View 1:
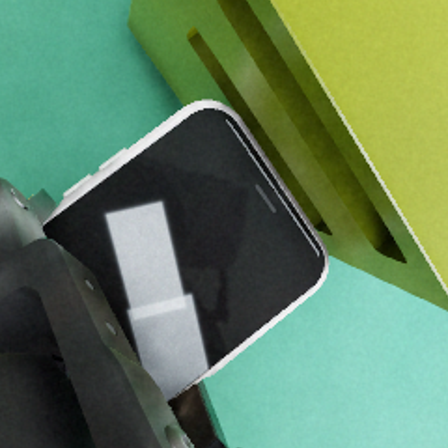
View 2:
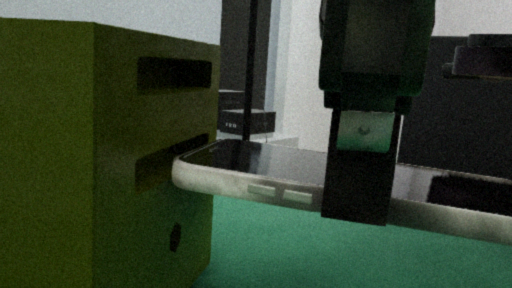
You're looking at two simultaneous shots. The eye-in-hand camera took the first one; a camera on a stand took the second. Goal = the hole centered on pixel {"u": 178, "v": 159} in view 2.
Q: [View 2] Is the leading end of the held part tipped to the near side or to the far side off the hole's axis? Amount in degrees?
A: 0°

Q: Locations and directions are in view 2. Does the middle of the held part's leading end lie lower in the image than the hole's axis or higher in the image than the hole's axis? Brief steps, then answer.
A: Leading end at (195, 157), hole at (178, 159)
Gap along the axis ≈ 2.0 mm
Pushed straight in, it lands at (191, 157)
Its miss has a component of 3.4 px toward the top of the picture
Scale that way ≈ 2.33 px/mm
Offset = 3.4 / 2.33 = 1.5 mm
Final answer: Higher

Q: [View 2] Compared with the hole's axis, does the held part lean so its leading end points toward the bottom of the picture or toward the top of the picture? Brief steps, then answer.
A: Leading end at (195, 157)
50 mm back along its center line: (306, 175)
If it were straight, that would be at (307, 169)
The difference has a component of 6.1 px toward the bottom of the picture
At about 2.37 px/mm, that's 6.1 / 2.37 = 2.6 mm
Its back end leans asin(2.6 / 50) = 3° that way, so its leading end points toward the top of the picture
Final answer: Up

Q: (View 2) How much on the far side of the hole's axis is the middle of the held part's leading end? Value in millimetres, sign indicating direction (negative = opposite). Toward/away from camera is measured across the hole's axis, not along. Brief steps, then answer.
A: View 2: leading end at (195, 157), hole at (178, 159)
View 1: leading end at (280, 181), hole at (261, 139)
Let g be the gap along the axis, d the offset away from view 2's camera, and s the offset downward in view 2
s ≈ -1.4 mm
In view 2 it looks 7.3 mm out along the axis: 0.93 g + 0.36 d = 7.3
In view 1 it looks 14.5 mm across the axis (down is positive): 0.91 d - 0.41 s = 14.5
Solving: g = 1.9 mm, d = 15.3 mm
Final answer: 15.3
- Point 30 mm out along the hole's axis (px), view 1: (186, 198)
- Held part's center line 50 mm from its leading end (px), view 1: (157, 275)
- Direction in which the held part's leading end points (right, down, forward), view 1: [0.79, -0.60, 0.06]
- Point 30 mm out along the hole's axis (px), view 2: (248, 166)
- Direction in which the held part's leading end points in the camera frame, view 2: [-0.97, -0.15, 0.20]
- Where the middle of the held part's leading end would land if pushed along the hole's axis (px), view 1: (285, 177)
